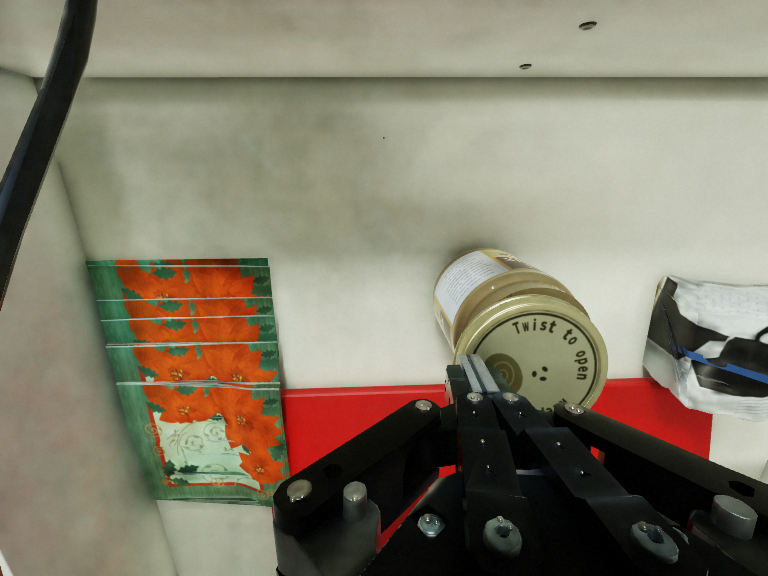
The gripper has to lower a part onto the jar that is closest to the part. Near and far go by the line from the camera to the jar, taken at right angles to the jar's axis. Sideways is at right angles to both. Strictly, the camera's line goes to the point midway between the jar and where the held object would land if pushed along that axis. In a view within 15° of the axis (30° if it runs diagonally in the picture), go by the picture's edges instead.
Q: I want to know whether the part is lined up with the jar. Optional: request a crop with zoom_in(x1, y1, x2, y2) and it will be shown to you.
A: zoom_in(360, 180, 670, 490)
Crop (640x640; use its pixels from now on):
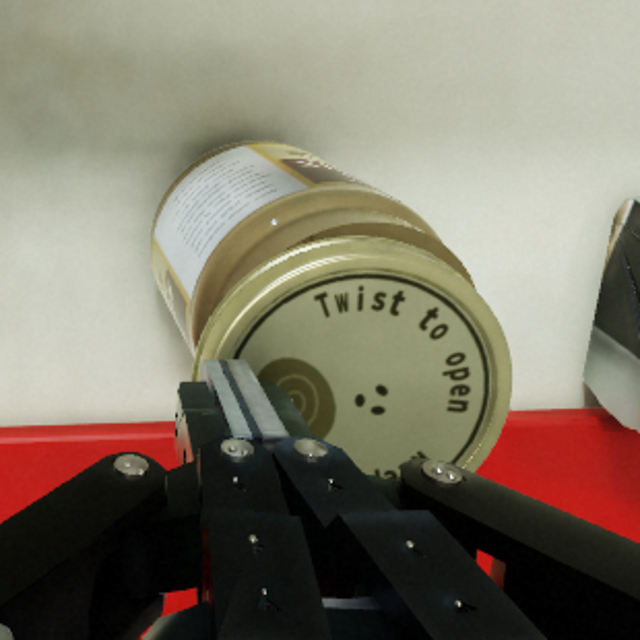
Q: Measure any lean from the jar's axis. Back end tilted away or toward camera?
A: toward
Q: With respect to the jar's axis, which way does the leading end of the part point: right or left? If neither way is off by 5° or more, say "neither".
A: neither
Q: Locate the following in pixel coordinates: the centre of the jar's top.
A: (352, 346)
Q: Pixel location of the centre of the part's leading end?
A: (341, 380)
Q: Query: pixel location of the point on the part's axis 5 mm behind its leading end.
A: (349, 390)
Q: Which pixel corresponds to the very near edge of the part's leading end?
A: (245, 274)
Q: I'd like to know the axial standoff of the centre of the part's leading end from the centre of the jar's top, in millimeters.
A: 8
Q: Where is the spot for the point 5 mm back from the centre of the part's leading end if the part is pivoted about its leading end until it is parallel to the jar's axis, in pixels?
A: (351, 391)
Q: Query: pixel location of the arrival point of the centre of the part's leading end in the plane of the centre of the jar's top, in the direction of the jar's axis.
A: (327, 364)
